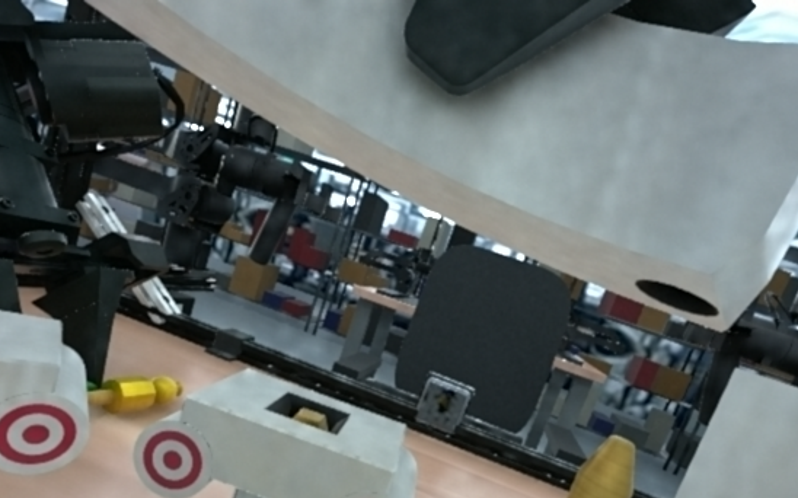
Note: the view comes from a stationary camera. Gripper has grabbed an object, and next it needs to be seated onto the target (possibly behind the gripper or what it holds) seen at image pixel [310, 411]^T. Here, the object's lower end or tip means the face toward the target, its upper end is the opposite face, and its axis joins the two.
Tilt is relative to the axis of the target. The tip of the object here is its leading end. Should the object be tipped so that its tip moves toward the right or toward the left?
Its tip should move toward the right.
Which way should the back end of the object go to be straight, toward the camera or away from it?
Toward the camera, by 4.1°.
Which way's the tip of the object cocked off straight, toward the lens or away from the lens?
Toward
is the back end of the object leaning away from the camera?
yes
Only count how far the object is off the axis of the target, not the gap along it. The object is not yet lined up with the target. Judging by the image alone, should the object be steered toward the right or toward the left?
Toward the left
